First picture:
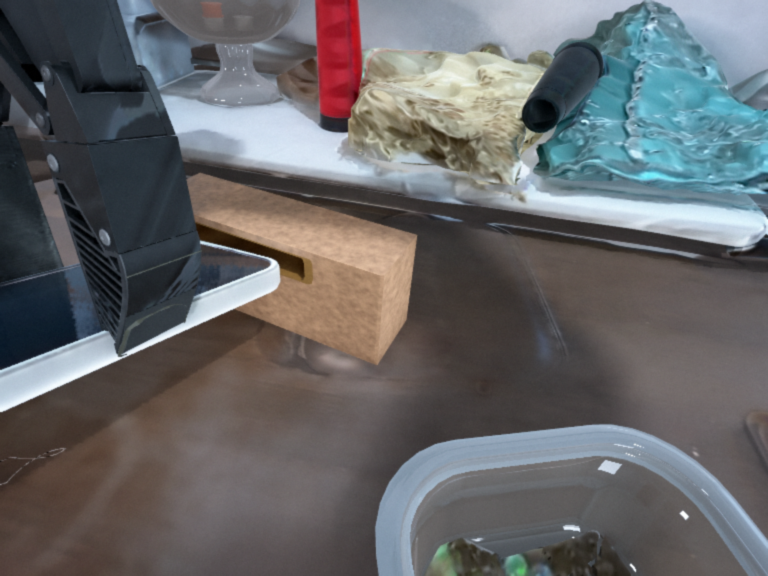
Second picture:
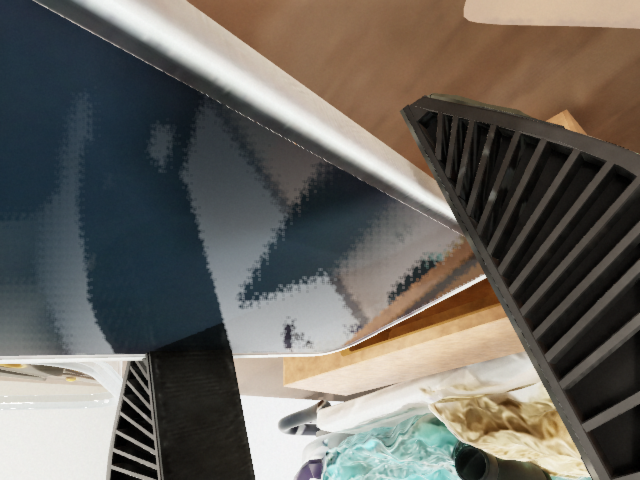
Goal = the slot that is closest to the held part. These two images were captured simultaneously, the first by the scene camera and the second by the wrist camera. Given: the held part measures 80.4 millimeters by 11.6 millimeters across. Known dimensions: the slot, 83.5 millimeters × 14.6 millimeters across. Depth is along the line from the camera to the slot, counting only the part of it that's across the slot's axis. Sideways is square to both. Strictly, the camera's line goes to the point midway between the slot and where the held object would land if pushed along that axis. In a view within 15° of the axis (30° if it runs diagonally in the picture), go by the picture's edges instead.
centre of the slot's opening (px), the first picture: (238, 248)
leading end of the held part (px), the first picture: (235, 257)
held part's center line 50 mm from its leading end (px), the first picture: (144, 287)
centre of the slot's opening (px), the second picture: (430, 305)
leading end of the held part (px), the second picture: (412, 299)
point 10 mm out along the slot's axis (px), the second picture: (413, 298)
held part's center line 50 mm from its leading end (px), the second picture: (331, 284)
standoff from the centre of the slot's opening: 6 mm
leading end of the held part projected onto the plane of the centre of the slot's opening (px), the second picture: (422, 303)
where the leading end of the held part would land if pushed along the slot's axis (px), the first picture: (243, 252)

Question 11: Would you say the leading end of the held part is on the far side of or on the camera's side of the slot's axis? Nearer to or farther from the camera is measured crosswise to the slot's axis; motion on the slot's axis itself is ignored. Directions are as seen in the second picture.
far side

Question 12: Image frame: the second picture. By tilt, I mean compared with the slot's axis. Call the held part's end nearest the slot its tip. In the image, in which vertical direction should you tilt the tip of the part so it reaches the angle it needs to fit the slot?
Down

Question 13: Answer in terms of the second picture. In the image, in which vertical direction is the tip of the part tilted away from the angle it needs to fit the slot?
Up

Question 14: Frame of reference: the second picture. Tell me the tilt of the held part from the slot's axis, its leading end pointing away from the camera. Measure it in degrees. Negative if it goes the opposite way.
14

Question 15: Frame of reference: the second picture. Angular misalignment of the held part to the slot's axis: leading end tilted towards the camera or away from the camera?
away

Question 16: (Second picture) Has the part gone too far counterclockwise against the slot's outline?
Yes
